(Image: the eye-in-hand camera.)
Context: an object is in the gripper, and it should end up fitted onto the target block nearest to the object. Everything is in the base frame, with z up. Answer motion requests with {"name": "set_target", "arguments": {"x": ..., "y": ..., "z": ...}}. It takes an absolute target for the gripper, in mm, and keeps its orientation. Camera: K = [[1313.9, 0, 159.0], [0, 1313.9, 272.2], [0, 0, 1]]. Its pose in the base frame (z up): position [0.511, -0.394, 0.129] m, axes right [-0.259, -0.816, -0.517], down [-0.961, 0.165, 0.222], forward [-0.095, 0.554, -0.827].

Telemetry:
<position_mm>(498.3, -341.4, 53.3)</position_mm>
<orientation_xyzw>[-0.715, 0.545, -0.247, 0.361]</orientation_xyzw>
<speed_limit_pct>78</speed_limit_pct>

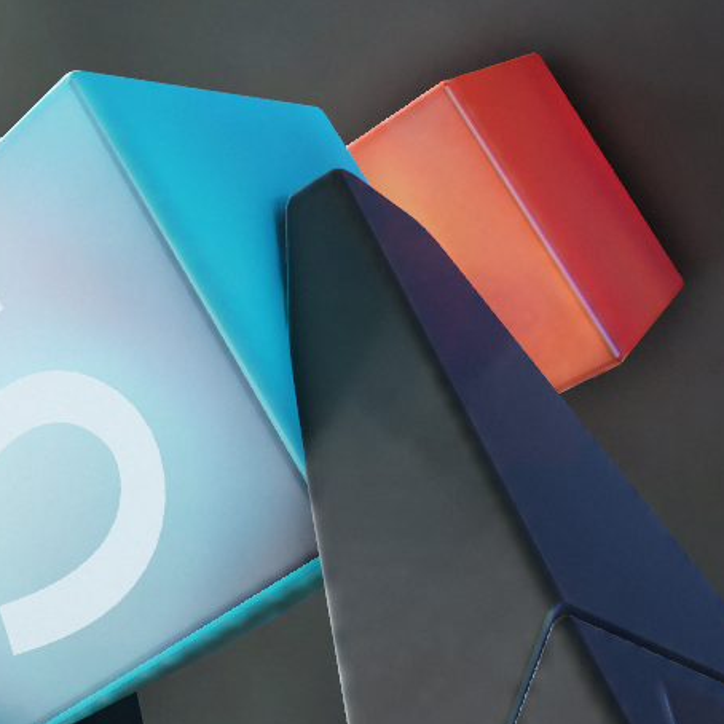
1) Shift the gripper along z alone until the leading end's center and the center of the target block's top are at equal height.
{"name": "set_target", "arguments": {"x": 498.3, "y": -341.4, "z": 23.3}}
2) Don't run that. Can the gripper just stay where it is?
{"name": "set_target", "arguments": {"x": 498.3, "y": -341.4, "z": 53.3}}
